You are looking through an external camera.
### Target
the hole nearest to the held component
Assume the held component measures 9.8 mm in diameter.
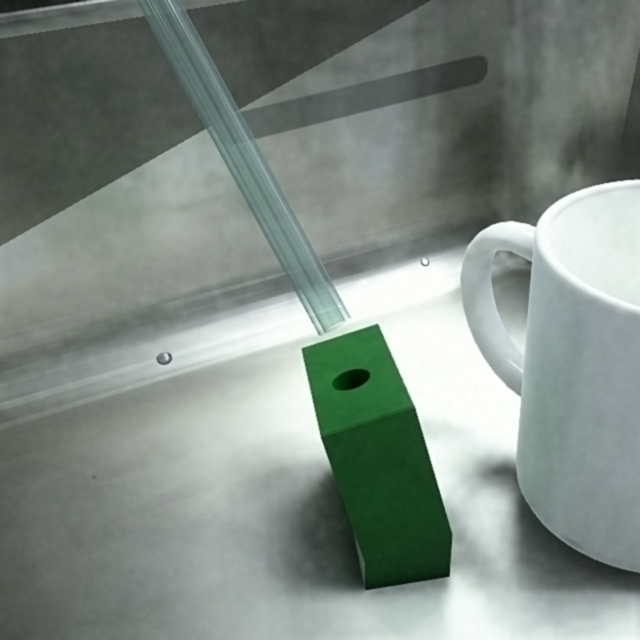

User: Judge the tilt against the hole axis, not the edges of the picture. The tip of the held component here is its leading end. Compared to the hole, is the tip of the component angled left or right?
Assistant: Right.
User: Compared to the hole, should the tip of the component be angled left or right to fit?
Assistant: Left.
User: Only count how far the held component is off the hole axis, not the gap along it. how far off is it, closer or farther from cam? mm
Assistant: closer, 3.7 mm
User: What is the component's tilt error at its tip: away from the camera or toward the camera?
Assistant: The tip is off by 16° toward the camera.
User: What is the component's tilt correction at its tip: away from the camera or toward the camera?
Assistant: The tip needs 16° away from the camera.
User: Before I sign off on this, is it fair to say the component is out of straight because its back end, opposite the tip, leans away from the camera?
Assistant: Yes
